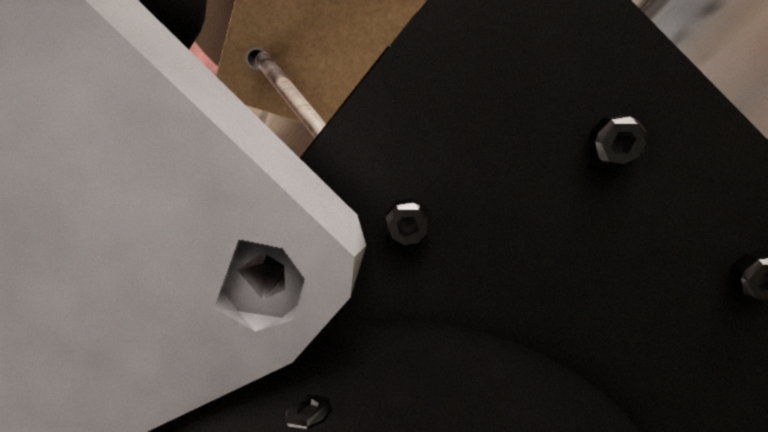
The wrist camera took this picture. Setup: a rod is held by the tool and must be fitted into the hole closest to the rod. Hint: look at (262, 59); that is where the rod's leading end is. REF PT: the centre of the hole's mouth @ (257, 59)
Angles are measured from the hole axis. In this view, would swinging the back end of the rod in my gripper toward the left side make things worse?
No

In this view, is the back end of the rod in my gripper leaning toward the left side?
No

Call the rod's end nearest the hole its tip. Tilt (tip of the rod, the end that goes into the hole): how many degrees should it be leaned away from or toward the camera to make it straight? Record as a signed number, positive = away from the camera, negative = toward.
5°

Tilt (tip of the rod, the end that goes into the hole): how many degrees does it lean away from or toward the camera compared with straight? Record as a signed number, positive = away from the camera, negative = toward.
-5°

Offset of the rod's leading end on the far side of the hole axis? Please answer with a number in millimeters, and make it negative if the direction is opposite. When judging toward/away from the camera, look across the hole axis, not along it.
-1.5

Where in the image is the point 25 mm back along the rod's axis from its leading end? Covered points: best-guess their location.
(286, 89)

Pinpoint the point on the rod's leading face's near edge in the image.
(263, 51)

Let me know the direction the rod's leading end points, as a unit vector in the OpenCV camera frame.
[-0.53, -0.66, 0.53]

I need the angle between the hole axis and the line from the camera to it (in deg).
20

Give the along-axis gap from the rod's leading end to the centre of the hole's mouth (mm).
3.0

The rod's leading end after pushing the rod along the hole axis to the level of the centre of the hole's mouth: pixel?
(262, 56)
